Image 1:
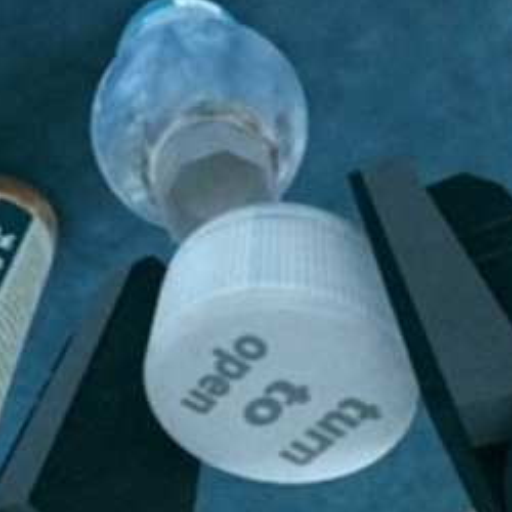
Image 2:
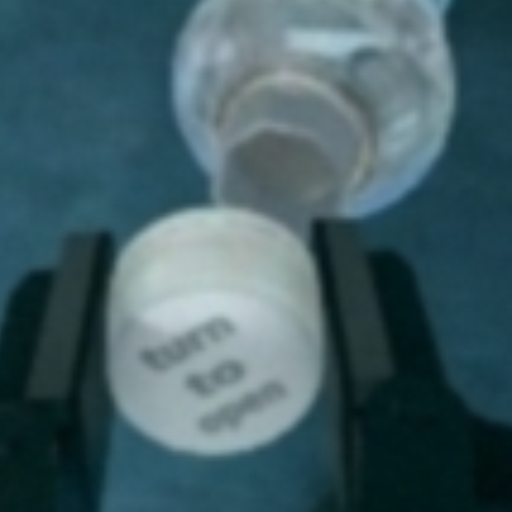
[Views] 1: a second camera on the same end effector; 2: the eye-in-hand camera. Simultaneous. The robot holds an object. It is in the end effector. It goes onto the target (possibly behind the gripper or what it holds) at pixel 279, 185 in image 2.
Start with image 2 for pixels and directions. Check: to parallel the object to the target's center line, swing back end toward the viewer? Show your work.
Leading end at [215, 293]
10 mm back along its center line: [215, 340]
If it were straight, that would be at [200, 333]
The difference has a component of 2.5 px away from the viewer
At about 6.04 px/mm, that's 2.5 / 6.04 = 0.4 mm
Its back end leans asin(0.4 / 10) = 2° that way, so its leading end points toward the viewer
=> yes
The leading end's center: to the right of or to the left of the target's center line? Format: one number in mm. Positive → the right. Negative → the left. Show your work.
Leading end at [215, 293], target at [279, 185]
Gap along the axis ≈ 34.1 mm
Pushed straight on, it lands at [255, 183]
Its miss has a component of 23.3 px to the left
Scale that way ≈ 5.68 px/mm
Offset = 23.3 / 5.68 = 4.1 mm
=> -4.1
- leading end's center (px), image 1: [277, 303]
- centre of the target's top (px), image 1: [219, 205]
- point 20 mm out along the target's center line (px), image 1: [234, 259]
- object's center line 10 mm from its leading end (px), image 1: [276, 356]
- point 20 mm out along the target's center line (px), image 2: [260, 245]
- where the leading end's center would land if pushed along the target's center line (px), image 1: [238, 195]
